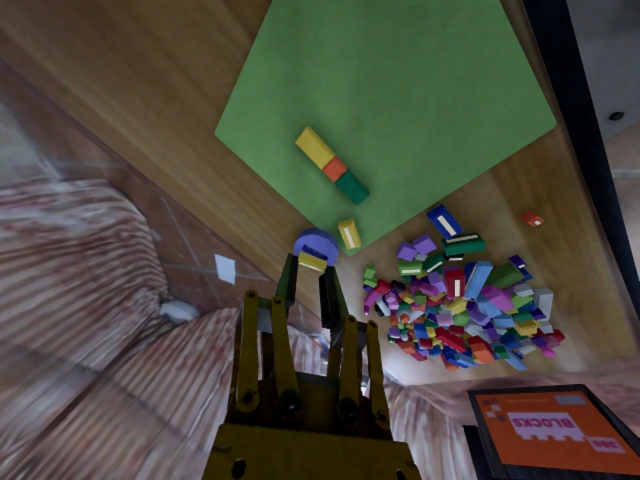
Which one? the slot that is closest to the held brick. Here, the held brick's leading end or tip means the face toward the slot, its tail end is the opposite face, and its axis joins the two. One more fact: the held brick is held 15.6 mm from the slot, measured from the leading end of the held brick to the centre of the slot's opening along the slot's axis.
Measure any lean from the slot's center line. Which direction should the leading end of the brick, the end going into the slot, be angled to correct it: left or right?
right
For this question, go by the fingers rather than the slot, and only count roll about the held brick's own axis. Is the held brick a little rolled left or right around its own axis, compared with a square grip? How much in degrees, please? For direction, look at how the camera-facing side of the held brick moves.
Right, 4°
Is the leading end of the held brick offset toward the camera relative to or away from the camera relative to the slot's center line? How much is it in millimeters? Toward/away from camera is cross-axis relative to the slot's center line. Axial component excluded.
Toward, 5 mm
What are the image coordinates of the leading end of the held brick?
(312, 258)
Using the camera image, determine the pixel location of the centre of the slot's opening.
(314, 253)
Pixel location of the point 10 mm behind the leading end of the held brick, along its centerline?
(311, 265)
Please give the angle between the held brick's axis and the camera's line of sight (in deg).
51°
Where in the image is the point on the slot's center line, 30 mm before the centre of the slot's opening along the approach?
(308, 270)
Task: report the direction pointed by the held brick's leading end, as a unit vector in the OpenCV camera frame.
[0.08, -0.70, 0.71]
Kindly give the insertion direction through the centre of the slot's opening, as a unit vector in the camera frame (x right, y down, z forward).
[0.20, -0.57, 0.80]
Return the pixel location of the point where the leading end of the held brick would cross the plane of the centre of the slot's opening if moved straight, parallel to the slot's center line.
(315, 249)
